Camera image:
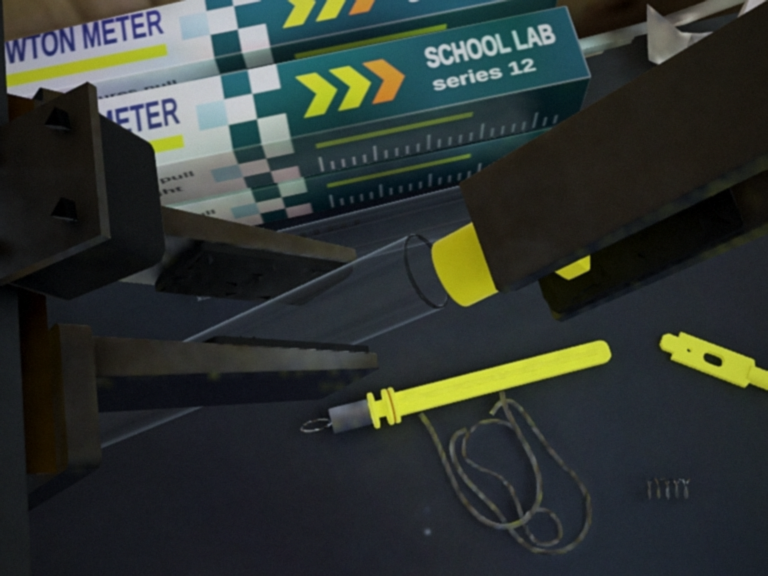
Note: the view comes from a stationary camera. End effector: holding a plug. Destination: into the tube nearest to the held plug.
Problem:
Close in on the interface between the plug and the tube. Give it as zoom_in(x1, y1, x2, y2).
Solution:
zoom_in(350, 190, 540, 380)
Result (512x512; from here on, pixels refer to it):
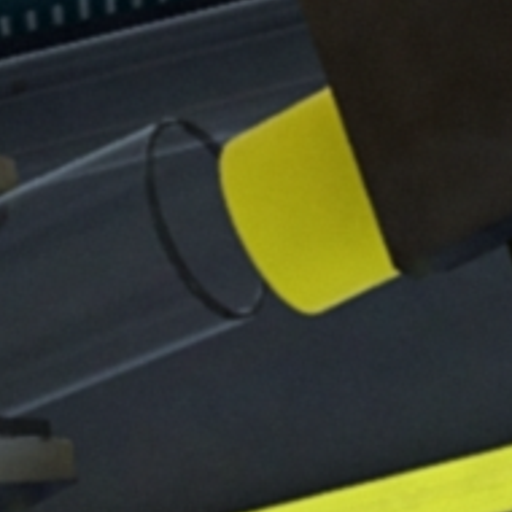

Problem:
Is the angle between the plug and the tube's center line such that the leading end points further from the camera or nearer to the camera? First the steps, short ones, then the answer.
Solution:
If it were straight, the plug would be seen about 65° from end-on
It's seen about 70° from end-on
Its tail end leans 70 - 65 = 5° further from the camera, so its leading end points nearer to the camera
Answer: Nearer

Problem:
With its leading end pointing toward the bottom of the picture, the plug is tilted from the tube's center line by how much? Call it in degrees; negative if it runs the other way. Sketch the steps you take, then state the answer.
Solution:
Leading end at [271, 228]
10 mm back along its center line: [374, 175]
If it were straight, that would be at [374, 183]
The difference has a component of 7.5 px toward the top of the picture
At about 12.29 px/mm, that's 7.5 / 12.29 = 0.6 mm
Its tail end leans asin(0.6 / 10) = 3° that way, so its leading end points toward the bottom of the picture
Answer: 3

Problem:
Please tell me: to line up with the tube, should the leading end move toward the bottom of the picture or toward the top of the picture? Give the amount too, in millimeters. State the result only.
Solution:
2.8 mm up

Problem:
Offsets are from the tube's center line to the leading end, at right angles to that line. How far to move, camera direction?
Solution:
5.0 mm away from the camera.

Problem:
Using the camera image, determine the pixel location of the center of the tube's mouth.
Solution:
[212, 217]

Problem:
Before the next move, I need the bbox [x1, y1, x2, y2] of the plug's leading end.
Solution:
[217, 142, 322, 315]

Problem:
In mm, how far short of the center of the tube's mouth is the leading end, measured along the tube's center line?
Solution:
7.0 mm

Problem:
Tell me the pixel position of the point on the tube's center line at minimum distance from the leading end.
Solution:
[280, 188]

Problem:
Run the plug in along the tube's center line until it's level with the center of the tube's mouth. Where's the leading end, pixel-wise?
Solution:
[201, 257]

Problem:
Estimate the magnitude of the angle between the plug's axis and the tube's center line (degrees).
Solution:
6
